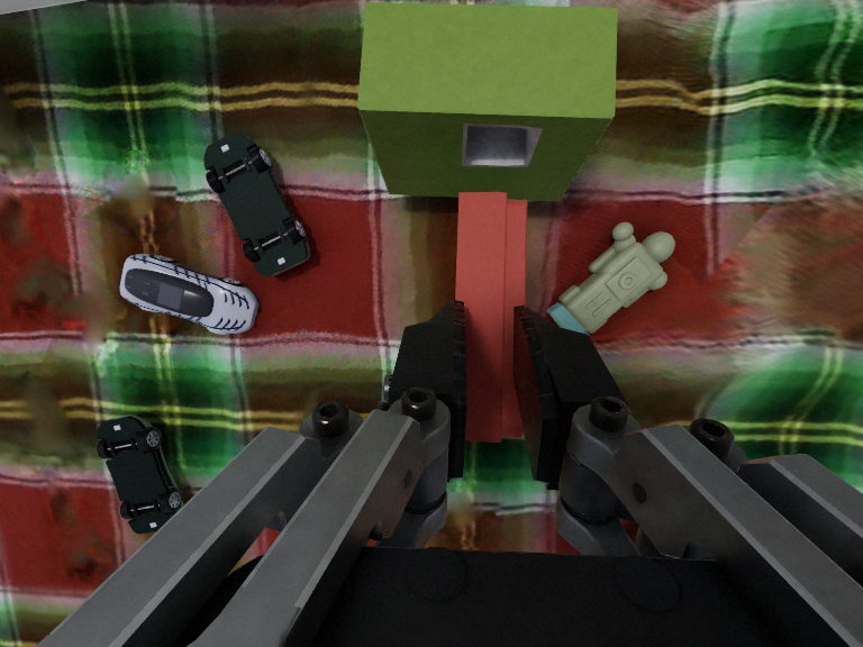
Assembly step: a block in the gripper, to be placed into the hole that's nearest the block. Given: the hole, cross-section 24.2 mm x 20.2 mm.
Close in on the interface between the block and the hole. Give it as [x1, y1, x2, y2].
[220, 0, 690, 470]
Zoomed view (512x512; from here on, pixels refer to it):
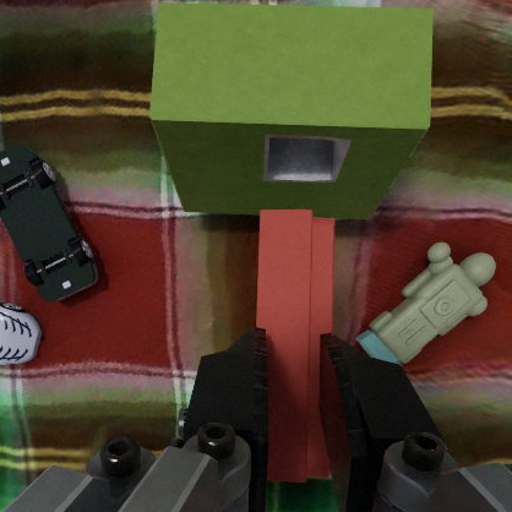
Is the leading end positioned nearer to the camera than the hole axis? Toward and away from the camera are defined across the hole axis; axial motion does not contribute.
Yes
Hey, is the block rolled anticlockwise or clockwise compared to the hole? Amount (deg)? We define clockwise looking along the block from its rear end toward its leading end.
Anticlockwise, 6 degrees
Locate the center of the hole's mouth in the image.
(303, 161)
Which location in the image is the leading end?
(297, 225)
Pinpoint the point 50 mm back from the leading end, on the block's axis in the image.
(292, 410)
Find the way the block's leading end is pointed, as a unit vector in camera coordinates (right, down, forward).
[0.04, -0.99, 0.10]
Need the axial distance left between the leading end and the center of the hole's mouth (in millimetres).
21.3 mm
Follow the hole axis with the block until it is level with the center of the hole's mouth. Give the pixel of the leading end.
(301, 151)
